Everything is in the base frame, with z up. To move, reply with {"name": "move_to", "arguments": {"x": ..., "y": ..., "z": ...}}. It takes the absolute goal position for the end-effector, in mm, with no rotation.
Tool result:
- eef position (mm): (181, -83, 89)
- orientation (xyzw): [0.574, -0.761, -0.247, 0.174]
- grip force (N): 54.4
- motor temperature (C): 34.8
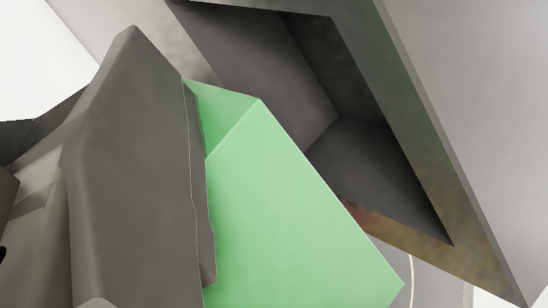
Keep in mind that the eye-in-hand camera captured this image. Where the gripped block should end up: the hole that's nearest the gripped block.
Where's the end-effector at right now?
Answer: (181, -83, 89)
